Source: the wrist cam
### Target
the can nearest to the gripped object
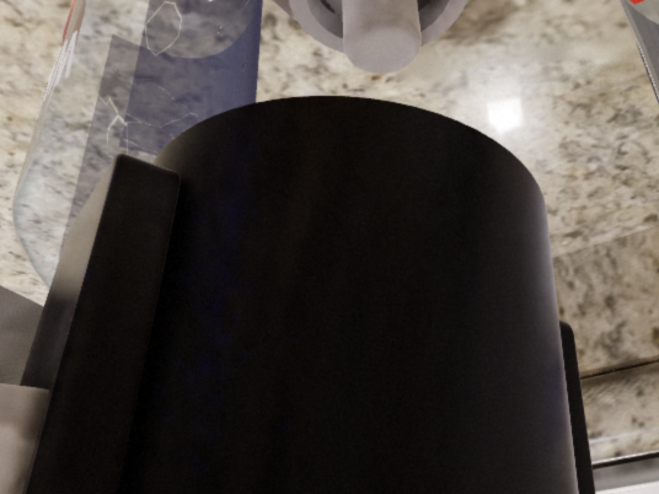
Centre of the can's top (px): [382, 50]
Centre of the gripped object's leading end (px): [340, 225]
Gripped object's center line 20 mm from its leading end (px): [330, 372]
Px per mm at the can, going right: 6.6
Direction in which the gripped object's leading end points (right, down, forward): [0.09, -0.80, 0.59]
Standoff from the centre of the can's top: 31.1 mm
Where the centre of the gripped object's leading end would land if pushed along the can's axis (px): [336, 57]
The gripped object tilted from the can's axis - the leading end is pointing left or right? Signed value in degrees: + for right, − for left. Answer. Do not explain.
+4.3
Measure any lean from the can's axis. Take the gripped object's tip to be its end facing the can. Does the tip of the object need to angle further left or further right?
Further left
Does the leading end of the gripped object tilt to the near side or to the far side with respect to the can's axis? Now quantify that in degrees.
1.1° to the near side
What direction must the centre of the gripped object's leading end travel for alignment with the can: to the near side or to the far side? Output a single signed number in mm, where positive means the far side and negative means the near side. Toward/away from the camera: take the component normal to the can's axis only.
-1.0
